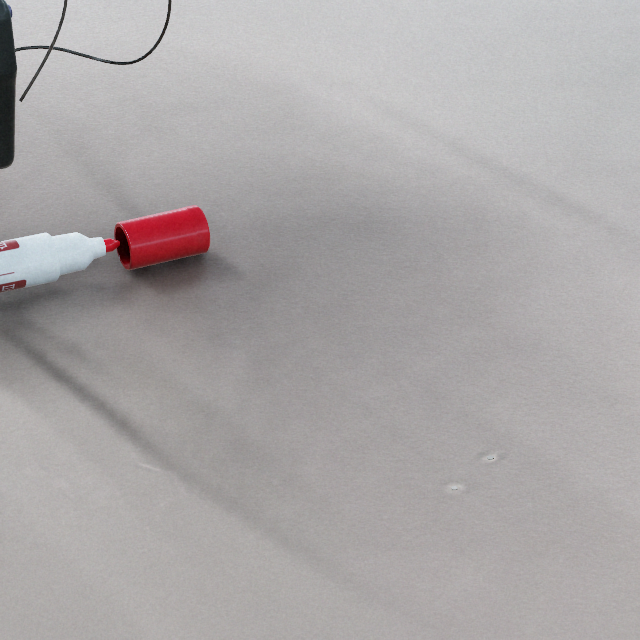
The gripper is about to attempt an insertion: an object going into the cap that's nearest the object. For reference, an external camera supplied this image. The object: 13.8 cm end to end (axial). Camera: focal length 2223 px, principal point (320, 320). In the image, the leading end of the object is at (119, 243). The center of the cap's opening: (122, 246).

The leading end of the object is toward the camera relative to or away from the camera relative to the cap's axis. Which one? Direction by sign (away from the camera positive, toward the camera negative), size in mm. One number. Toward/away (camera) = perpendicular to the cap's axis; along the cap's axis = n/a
-1.4
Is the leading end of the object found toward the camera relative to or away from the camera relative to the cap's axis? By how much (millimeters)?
Toward, 1.4 mm
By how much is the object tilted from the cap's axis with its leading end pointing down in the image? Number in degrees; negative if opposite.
1
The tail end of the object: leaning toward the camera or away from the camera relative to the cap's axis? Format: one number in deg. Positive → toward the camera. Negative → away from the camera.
1
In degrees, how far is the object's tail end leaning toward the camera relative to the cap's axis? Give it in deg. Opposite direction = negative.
1
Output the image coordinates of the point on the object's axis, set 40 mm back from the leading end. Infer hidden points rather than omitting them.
(6, 265)
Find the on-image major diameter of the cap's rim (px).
41 px
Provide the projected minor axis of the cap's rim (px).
12 px
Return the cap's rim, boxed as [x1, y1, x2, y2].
[115, 226, 130, 266]
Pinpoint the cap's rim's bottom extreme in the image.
(127, 266)
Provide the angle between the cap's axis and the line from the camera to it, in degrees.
73°
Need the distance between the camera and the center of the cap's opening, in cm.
75.7 cm
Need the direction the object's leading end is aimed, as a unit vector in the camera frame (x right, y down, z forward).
[0.90, -0.20, 0.38]
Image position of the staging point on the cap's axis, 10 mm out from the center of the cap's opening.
(94, 252)
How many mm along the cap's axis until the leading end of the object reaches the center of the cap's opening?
1.4 mm
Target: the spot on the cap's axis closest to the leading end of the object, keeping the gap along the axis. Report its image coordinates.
(118, 247)
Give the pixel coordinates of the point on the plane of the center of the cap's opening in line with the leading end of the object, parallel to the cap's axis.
(123, 242)
